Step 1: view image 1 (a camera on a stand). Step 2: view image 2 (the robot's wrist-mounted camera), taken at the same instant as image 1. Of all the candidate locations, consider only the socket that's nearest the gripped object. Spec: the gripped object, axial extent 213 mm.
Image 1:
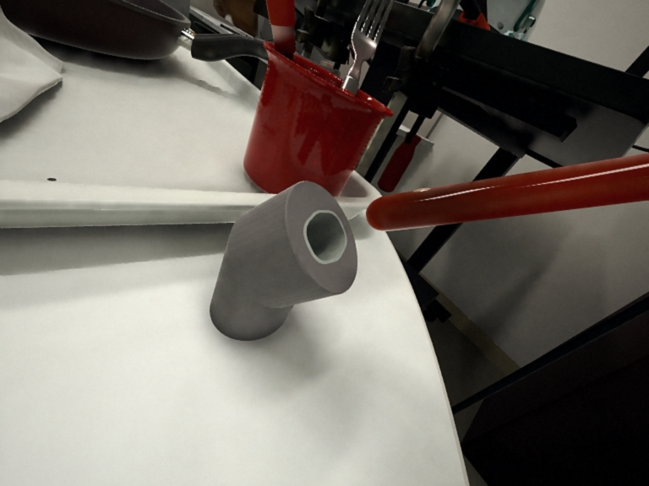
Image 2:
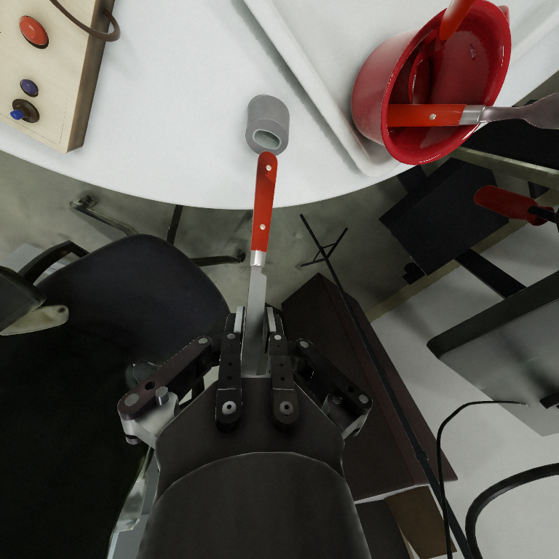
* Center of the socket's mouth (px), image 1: (327, 235)
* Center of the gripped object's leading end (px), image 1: (367, 215)
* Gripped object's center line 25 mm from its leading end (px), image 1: (460, 202)
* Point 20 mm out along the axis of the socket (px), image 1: (384, 213)
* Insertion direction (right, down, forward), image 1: [-0.80, 0.30, 0.52]
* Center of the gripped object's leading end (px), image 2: (268, 152)
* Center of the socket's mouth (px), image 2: (267, 139)
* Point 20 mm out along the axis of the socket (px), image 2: (265, 157)
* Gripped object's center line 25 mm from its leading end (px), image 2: (265, 180)
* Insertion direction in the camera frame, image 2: [0.06, -0.96, 0.28]
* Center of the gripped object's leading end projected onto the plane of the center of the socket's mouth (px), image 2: (269, 139)
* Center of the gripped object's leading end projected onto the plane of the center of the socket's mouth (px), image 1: (329, 230)
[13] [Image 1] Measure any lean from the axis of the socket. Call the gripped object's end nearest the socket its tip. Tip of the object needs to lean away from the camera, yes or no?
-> Yes
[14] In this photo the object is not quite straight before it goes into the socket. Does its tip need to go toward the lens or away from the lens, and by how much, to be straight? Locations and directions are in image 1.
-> Away from the lens, 5°
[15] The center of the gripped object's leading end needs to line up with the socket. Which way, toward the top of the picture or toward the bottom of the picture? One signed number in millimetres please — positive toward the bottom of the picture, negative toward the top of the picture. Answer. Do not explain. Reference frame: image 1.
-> 1
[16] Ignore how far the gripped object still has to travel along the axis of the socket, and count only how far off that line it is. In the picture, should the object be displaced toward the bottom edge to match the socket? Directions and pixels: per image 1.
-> Yes
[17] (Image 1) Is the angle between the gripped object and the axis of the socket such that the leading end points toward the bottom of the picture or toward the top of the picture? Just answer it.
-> Up
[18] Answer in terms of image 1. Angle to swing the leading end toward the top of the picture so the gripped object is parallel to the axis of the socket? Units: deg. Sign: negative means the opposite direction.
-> -14
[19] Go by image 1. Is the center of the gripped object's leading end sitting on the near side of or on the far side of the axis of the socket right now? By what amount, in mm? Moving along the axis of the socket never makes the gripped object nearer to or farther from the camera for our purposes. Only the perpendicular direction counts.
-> Far side, 2 mm
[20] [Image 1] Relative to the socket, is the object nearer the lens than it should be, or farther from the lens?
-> Farther
